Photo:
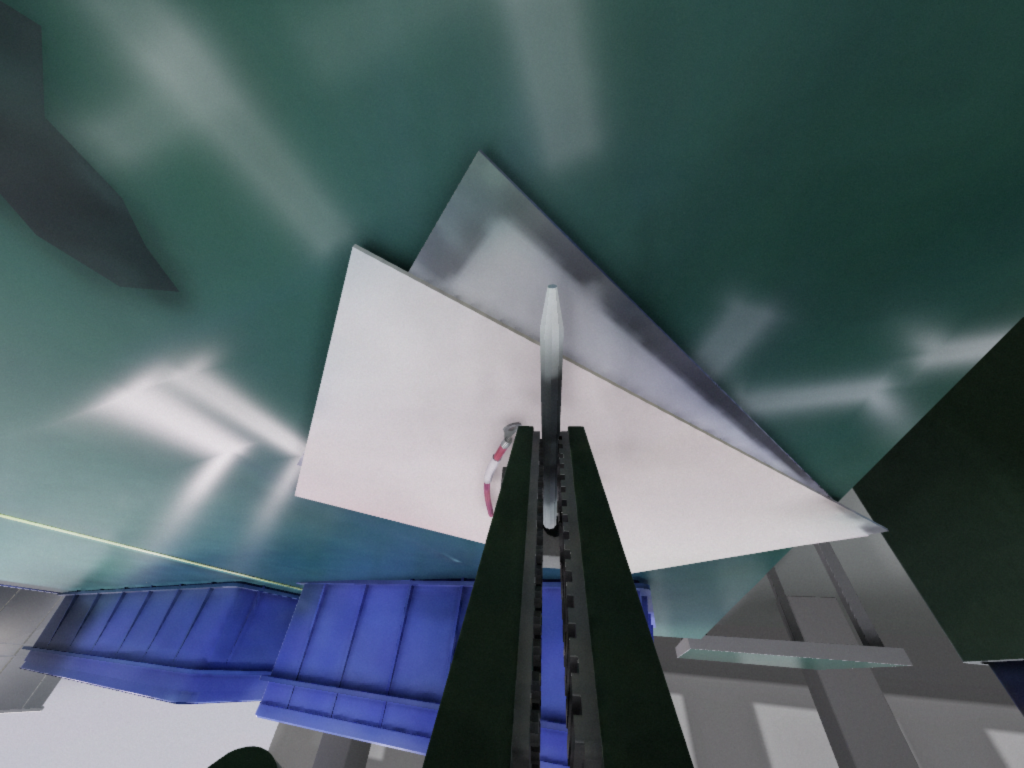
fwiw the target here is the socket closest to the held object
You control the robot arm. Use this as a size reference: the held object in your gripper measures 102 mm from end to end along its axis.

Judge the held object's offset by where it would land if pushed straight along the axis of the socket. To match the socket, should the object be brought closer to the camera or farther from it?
Farther
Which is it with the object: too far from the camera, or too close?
Too close to the camera, 6.7 mm.
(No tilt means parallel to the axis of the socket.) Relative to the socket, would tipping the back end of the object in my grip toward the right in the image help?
Yes
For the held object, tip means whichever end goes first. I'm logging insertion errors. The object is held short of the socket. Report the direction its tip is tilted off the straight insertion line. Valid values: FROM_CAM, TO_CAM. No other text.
TO_CAM
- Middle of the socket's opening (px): (554, 524)
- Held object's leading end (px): (549, 523)
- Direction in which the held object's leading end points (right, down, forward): [0.07, 0.76, 0.65]
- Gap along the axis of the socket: 20.6 mm
